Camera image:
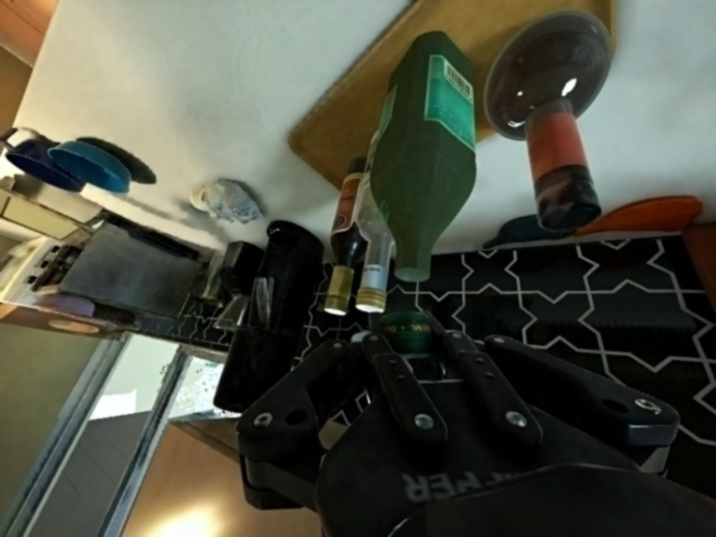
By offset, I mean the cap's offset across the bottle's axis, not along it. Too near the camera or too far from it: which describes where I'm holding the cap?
Too near the camera.
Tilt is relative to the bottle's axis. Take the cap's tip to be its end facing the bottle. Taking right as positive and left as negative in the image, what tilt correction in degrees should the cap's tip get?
11°
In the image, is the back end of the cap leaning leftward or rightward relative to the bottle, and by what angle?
Rightward, 11°
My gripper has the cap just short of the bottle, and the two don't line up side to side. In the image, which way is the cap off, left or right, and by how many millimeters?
Left, 2.9 mm
